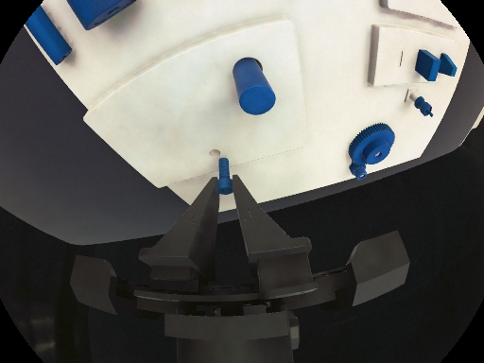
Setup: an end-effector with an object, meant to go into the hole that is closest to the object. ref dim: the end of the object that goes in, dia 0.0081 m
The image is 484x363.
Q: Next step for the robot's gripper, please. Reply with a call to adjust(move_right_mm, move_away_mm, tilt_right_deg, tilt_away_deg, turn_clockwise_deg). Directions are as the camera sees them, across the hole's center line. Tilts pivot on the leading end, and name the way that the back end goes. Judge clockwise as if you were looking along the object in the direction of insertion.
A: adjust(-6.9, -2.0, 0, -3, 0)
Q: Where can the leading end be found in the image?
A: (223, 160)
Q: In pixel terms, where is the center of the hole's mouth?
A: (214, 153)
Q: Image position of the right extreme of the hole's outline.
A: (220, 153)
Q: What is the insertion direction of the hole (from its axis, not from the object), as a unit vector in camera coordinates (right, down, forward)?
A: [-0.11, -0.83, 0.55]
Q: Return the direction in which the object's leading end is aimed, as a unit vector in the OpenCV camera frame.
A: [-0.11, -0.86, 0.50]
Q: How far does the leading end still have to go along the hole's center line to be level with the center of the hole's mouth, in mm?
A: 6.2 mm
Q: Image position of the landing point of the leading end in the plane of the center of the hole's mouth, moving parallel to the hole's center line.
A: (223, 154)
